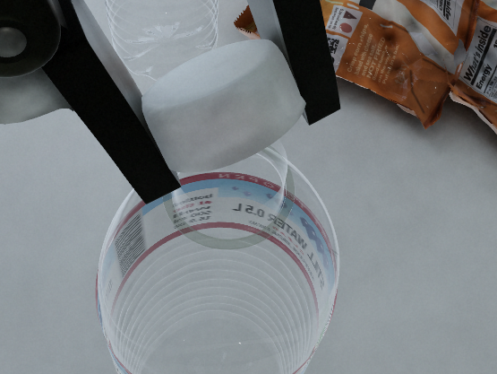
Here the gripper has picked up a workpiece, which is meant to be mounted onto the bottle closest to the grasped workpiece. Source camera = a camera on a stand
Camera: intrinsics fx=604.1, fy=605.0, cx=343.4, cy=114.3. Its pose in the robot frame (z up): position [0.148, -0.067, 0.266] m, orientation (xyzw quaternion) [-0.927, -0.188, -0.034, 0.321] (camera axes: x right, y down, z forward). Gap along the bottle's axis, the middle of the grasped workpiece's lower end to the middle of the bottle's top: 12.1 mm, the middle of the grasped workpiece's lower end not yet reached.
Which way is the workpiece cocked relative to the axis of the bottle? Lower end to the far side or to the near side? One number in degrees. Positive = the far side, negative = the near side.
-29
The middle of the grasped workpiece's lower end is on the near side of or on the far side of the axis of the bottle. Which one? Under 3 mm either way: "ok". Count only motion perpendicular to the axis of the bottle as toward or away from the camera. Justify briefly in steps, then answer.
Lower end at (235, 127), bottle at (231, 162)
Gap along the axis ≈ 12.1 mm
Pushed straight on, it lands at (232, 161)
Its miss has a component of 0.3 px to the far side
Scale that way ≈ 4.3 px/mm
Offset = 0.3 / 4.3 = 0.1 mm
Answer: ok
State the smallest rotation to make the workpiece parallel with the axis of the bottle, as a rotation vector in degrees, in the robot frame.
[14, 36, 0]
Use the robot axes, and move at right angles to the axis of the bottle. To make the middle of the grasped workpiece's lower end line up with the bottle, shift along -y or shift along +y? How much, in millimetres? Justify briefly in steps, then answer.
Move right ≈ -0.2 mm, along [0.93, 0.38, 0.00]
Move to the far side ≈ -0.1 mm, along [-0.38, 0.93, 0.00]
y: -0.2 × 0.38 + -0.1 × 0.93 = -0.2 mm
Answer: -y, 0.2 mm
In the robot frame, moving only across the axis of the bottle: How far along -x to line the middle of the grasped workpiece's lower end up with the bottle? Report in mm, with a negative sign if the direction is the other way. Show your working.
Move right ≈ -0.2 mm, along [0.93, 0.38, 0.00]
Move to the far side ≈ -0.1 mm, along [-0.38, 0.93, 0.00]
x: -0.2 × 0.93 + -0.1 × -0.38 = -0.1 mm
Answer: 0.1
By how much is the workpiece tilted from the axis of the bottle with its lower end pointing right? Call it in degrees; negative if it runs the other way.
27
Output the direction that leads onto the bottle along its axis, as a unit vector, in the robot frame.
[0.00, 0.00, -1.00]
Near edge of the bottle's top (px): (228, 213)
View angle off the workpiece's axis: 67°
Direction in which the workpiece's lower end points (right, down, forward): [0.33, 0.84, 0.44]
